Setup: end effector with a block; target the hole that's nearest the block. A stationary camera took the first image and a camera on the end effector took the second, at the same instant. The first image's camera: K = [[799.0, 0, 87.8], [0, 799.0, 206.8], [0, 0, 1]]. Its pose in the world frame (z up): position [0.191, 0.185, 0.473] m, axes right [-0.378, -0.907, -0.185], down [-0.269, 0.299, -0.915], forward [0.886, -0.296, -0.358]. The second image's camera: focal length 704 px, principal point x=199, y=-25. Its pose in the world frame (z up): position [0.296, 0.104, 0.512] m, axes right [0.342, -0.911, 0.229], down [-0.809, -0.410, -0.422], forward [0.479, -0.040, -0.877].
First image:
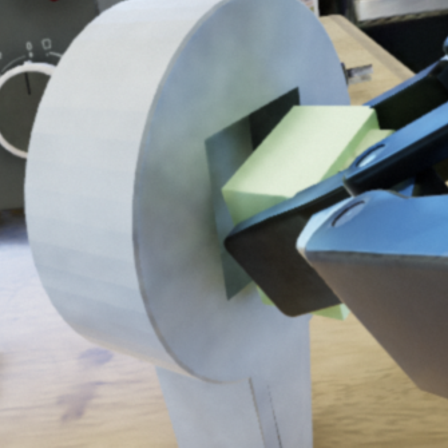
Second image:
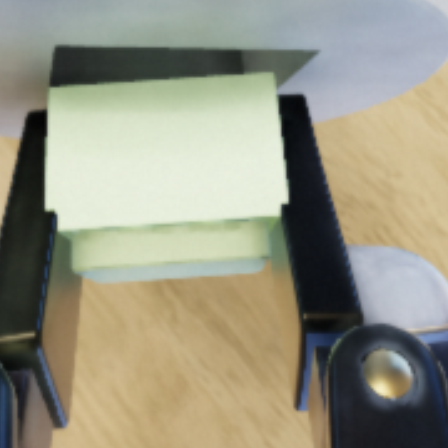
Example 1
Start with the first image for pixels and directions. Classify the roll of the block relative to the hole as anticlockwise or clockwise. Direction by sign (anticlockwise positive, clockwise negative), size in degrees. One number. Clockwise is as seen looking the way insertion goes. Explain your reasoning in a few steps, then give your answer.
Across its leading end, its midline runs from x=259, y=144 to x=296, y=258
Matched to the hole, that would run from x=268, y=136 to x=287, y=268
So it's rolled about 14° anticlockwise
Answer: 14

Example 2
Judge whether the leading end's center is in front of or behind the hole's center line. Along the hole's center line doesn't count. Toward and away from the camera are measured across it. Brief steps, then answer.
The first image: leading end at x=278, y=204, hole at x=263, y=190
The second image: leading end at x=168, y=110, hole at x=168, y=86
Let g be the gap along the axis, d the offset away from the first image's camera, and s the offset downward in the first image
s ≈ 2.6 mm
In the first image it looks 3.5 mm out along the axis: 0.85 g + 0.52 d = 3.5
In the second image it looks -0.2 mm across the axis (right is positive): 0.79 d - 0.61 s = -0.2
Solving: g = 3.0 mm, d = 1.8 mm
Answer: behind
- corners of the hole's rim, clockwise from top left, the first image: x=204, y=139, x=298, y=85, x=312, y=231, x=227, y=301
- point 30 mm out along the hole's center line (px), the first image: x=397, y=207
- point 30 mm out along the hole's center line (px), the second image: x=177, y=295
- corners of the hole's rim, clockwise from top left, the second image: x=54, y=45, x=322, y=50, x=247, y=115, x=44, y=116
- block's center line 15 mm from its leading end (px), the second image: x=172, y=208
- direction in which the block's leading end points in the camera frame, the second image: [-0.06, -0.89, 0.45]
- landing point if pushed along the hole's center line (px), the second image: x=167, y=92
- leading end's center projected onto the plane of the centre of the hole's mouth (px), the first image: x=266, y=202

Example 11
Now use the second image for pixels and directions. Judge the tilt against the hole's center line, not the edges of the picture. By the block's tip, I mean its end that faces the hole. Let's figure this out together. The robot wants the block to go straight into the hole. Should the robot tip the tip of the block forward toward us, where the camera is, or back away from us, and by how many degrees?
Forward toward us, 2 degrees.

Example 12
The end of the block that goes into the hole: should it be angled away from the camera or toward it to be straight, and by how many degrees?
Toward the camera, 2°

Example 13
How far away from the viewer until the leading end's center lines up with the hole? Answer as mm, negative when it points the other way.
-3.1
